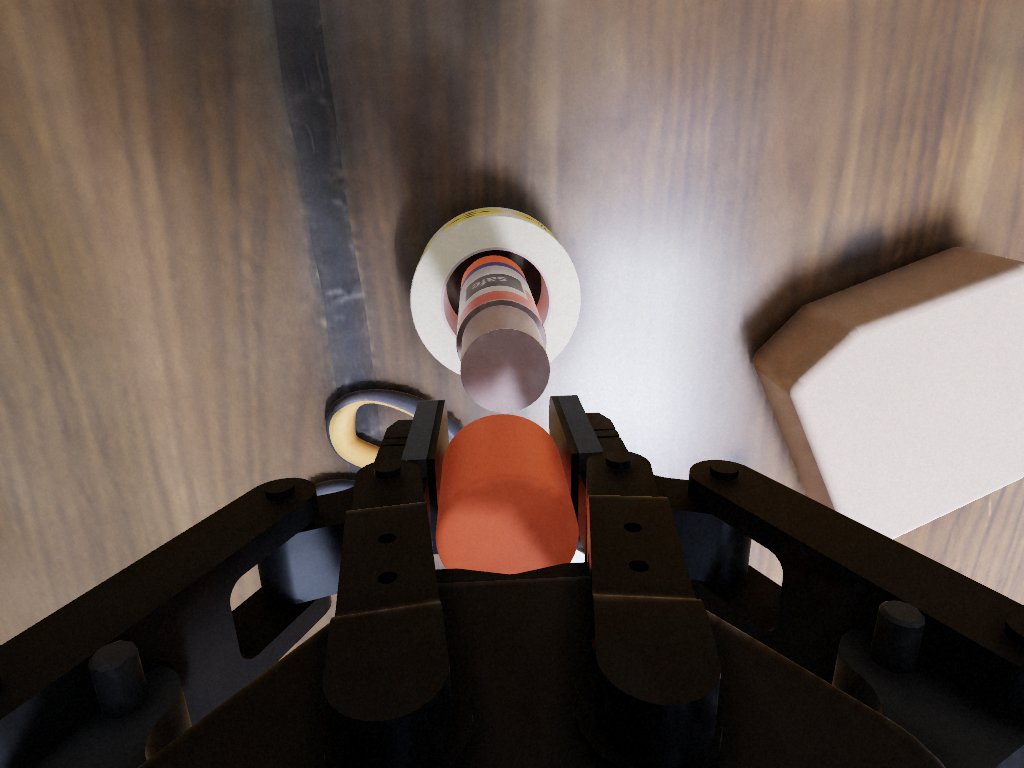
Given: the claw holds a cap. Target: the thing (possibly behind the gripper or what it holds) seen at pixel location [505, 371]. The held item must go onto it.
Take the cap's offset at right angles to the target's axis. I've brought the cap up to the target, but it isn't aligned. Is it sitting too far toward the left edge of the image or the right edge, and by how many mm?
The left edge, 3.4 mm
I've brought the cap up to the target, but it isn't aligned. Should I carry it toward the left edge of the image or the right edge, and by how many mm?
The right edge, 3.4 mm
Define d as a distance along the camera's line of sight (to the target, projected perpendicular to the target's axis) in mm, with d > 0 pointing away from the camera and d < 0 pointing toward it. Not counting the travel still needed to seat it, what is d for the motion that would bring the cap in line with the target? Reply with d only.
-12.0
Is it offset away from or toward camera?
Away
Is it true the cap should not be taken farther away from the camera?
Yes
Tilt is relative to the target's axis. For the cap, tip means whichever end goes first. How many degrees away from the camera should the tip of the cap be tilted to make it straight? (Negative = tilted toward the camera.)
-2°
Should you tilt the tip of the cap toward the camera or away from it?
toward
